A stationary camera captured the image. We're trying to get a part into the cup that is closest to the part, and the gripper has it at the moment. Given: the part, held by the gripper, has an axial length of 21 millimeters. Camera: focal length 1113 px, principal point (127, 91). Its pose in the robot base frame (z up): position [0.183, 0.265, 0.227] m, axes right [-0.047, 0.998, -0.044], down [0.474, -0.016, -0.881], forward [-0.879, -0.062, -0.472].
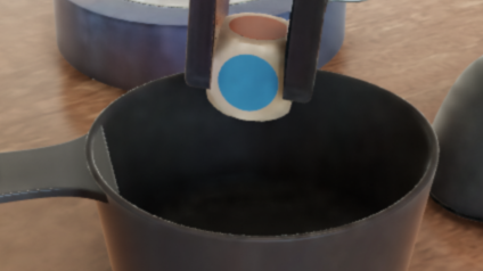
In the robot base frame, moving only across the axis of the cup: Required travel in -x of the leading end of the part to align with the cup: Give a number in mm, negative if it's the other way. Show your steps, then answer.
Move right ≈ 2.6 mm, along [0.06, 1.00, 0.00]
Move away from the camera ≈ -13.8 mm, along [-1.00, 0.06, 0.00]
x: 2.6 × 0.06 + -13.8 × -1.0 = 14.0 mm
=> -14.0
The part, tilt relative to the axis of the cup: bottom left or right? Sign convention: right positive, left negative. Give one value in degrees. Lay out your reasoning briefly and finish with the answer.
Bottom at (250, 103)
20 mm back along its center line: (258, 32)
If it were straight, that would be at (250, 32)
The difference has a component of 8.0 px right
At about 4.05 px/mm, that's 8.0 / 4.05 = 2.0 mm
Its tail end leans asin(2.0 / 20) = 6° that way, so its bottom points left
=> -6
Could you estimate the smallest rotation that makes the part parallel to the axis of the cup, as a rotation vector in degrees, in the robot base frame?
[6, 2, 0]
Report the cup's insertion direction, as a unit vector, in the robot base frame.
[0.00, 0.00, -1.00]
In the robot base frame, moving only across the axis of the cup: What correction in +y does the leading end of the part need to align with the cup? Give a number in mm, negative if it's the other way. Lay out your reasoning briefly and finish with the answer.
Move right ≈ 2.6 mm, along [0.06, 1.00, 0.00]
Move away from the camera ≈ -13.8 mm, along [-1.00, 0.06, 0.00]
y: 2.6 × 1.0 + -13.8 × 0.06 = 1.8 mm
=> 1.8
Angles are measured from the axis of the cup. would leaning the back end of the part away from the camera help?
no
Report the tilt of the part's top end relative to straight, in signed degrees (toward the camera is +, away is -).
-2°
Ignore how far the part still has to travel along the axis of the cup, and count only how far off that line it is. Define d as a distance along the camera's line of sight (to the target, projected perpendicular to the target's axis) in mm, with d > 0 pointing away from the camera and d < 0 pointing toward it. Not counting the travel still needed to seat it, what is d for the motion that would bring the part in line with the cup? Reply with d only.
-13.8
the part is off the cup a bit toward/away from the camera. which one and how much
away, 13.8 mm
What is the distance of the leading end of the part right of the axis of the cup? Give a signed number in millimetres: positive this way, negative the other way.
-2.6
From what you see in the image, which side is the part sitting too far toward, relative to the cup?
The left
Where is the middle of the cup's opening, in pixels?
(260, 141)
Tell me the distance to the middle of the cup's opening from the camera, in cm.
27.7 cm
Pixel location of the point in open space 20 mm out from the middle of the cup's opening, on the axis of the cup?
(261, 69)
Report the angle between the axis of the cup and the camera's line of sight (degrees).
59°
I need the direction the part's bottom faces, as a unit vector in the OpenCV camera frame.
[-0.06, 0.89, 0.45]
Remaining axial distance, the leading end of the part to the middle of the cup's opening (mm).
3.0 mm
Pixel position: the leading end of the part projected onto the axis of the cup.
(260, 130)
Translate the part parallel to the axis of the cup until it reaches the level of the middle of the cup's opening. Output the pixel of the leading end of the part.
(249, 113)
